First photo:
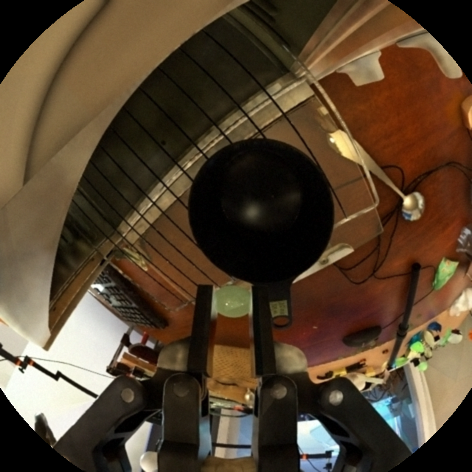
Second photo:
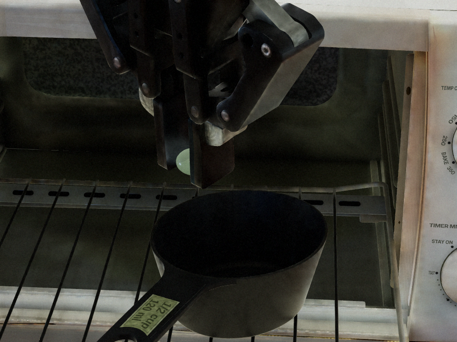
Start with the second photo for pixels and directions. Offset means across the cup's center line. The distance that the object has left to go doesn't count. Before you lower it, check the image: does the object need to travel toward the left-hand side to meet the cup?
No
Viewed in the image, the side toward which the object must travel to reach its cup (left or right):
Right
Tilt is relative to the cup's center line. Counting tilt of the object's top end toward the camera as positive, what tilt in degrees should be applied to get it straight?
-3°
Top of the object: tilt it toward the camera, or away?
Away
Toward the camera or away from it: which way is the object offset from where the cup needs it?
Toward
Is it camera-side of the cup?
Yes.
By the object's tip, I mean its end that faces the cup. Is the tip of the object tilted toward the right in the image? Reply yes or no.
no
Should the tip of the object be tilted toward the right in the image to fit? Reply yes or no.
yes
